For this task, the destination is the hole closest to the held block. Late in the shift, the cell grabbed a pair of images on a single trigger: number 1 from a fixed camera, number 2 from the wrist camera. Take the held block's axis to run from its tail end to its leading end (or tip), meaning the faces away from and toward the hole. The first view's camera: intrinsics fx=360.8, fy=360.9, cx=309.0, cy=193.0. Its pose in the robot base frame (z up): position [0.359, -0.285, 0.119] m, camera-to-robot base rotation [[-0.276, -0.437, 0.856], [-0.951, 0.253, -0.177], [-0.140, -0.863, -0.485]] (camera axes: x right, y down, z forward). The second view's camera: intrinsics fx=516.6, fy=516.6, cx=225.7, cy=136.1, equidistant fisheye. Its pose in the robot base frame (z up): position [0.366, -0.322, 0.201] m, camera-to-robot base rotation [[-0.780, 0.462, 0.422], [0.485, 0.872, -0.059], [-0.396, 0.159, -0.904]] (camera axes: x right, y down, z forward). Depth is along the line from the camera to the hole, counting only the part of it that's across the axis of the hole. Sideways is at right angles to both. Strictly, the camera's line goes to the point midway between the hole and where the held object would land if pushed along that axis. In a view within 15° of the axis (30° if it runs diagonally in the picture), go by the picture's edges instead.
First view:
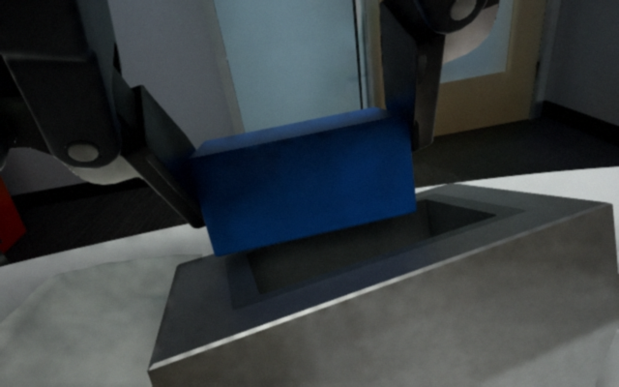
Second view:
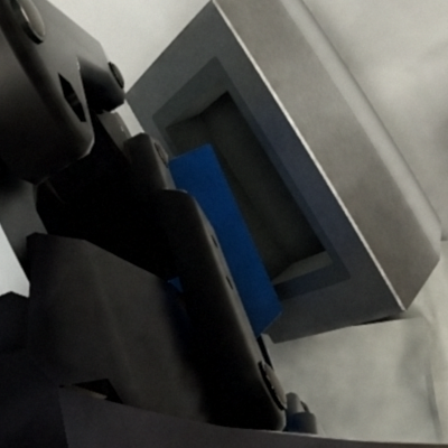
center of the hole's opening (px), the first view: (361, 236)
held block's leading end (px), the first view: (311, 217)
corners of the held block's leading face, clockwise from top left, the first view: (224, 220), (385, 185), (418, 213), (214, 259)
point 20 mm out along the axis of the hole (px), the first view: (346, 166)
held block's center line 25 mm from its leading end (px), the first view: (296, 140)
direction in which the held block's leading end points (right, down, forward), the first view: [0.18, 0.93, 0.32]
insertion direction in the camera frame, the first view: [0.22, 0.96, 0.17]
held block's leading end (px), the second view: (215, 238)
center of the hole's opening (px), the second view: (242, 191)
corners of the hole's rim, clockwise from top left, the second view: (164, 128), (220, 78), (333, 263), (262, 289)
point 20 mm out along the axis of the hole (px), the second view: (199, 218)
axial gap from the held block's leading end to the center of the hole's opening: 5 mm
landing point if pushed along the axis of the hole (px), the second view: (224, 232)
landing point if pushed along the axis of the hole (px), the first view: (315, 231)
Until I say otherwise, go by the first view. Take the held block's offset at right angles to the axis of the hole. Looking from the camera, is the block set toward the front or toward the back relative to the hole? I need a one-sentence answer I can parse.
It is set toward the back.
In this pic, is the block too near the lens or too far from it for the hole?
Too far
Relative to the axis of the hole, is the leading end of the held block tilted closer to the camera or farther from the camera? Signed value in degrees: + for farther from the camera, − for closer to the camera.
+9
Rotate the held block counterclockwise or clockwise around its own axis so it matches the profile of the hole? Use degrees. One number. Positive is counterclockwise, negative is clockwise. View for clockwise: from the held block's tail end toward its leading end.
+10
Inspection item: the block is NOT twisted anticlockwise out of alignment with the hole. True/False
True
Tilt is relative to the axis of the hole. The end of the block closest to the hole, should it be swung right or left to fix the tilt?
It should be swung right.
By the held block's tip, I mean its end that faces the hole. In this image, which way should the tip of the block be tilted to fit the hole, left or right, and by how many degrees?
Right, 3 degrees
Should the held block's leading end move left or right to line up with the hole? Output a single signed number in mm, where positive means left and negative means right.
-13
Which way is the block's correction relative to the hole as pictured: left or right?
Right
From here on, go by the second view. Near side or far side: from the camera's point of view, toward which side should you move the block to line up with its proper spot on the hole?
Near side
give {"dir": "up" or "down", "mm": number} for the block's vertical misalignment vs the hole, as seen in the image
{"dir": "down", "mm": 8}
